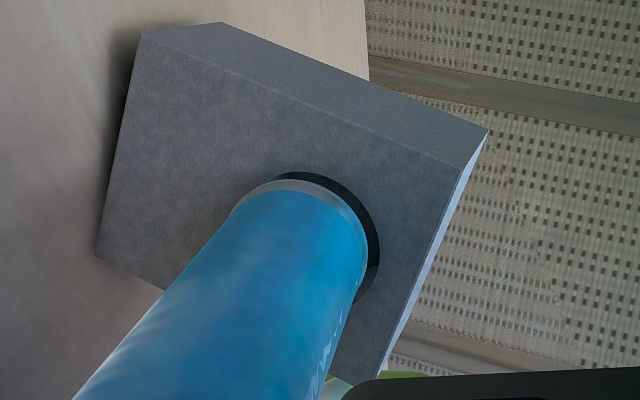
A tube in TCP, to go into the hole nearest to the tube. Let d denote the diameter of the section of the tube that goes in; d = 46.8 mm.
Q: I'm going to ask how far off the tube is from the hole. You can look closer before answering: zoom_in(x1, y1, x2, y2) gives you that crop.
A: zoom_in(110, 70, 440, 400)
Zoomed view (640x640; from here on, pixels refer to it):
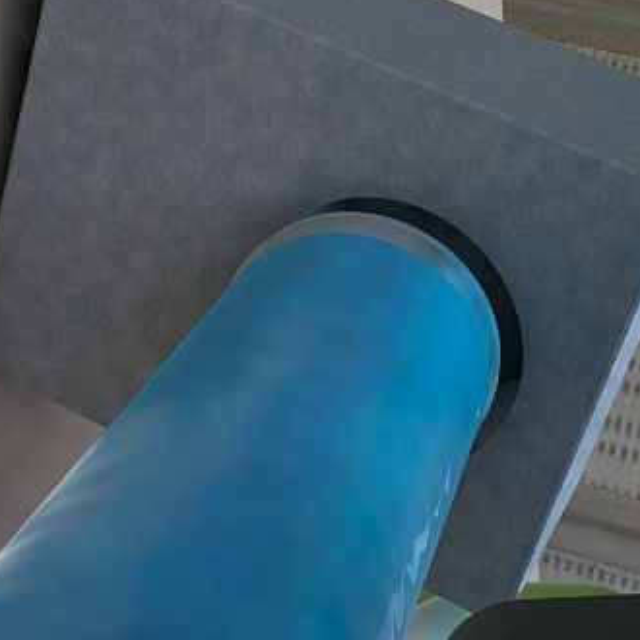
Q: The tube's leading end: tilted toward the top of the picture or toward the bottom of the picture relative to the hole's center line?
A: Up
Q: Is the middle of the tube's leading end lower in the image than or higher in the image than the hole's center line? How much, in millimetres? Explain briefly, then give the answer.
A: Leading end at (363, 340), hole at (381, 339)
Gap along the axis ≈ 2.9 mm
Pushed straight in, it lands at (369, 334)
Its miss has a component of 3.1 px toward the top of the picture
Scale that way ≈ 5.59 px/mm
Offset = 3.1 / 5.59 = 0.6 mm
So: Higher, 0.6 mm
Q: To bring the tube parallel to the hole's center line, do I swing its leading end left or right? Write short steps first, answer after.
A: Leading end at (363, 340)
50 mm back along its center line: (272, 498)
If it were straight, that would be at (224, 469)
The difference has a component of 45.1 px right
At about 6.91 px/mm, that's 45.1 / 6.91 = 6.5 mm
Its tail end leans asin(6.5 / 50) = 7° that way, so its leading end points left
So: Right
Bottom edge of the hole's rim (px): (381, 472)
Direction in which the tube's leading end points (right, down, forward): [0.21, -0.36, 0.91]
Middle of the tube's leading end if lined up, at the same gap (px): (374, 345)
